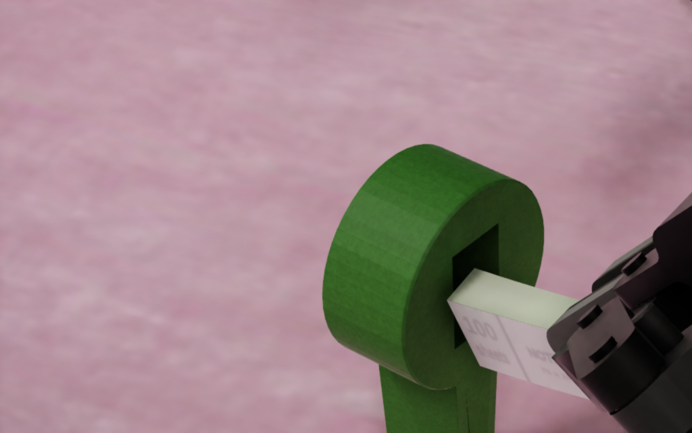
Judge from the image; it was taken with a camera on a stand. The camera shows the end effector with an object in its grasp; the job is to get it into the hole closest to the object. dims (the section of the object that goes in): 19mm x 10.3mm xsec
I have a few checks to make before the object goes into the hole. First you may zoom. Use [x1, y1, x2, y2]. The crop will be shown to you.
[300, 133, 600, 433]
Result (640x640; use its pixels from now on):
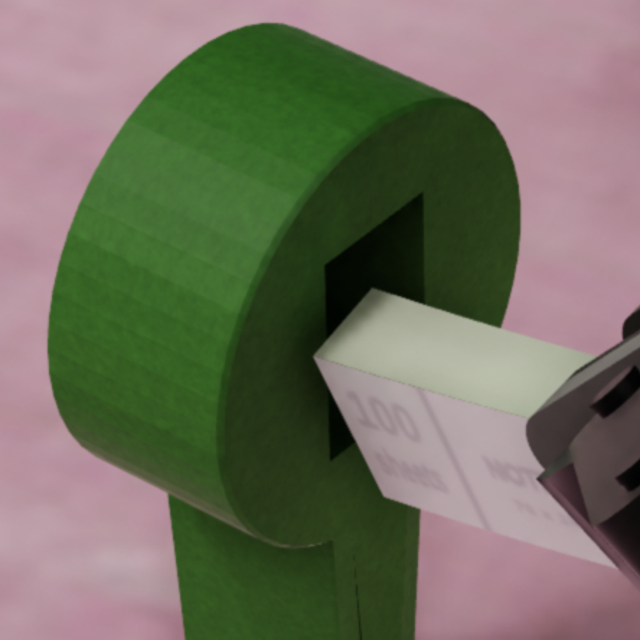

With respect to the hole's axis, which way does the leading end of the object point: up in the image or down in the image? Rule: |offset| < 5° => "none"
down

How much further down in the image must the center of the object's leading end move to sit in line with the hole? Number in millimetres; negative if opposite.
-5.7

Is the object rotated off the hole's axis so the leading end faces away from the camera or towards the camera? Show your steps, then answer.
If it were straight, the object would be seen about 60° from end-on
It's seen about 49° from end-on
Its tail end leans 60 - 49 = 11° towards the camera, so its leading end points away from the camera
So: away

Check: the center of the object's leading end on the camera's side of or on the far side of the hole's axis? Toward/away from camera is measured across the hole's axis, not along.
camera's side

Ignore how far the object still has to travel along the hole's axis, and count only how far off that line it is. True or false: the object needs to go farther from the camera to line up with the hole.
True

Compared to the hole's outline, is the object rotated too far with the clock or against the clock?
against

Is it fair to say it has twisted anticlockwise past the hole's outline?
Yes

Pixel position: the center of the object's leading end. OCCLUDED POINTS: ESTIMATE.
(377, 393)

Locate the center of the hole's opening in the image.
(376, 327)

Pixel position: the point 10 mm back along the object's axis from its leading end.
(454, 413)

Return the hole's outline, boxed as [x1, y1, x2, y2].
[324, 191, 425, 461]

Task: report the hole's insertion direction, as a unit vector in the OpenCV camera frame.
[-0.75, -0.35, 0.55]

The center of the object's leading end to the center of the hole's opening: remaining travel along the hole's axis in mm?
5.2 mm

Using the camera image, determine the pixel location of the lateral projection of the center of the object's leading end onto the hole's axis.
(418, 346)

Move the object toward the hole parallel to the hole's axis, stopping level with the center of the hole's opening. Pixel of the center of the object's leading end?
(336, 372)
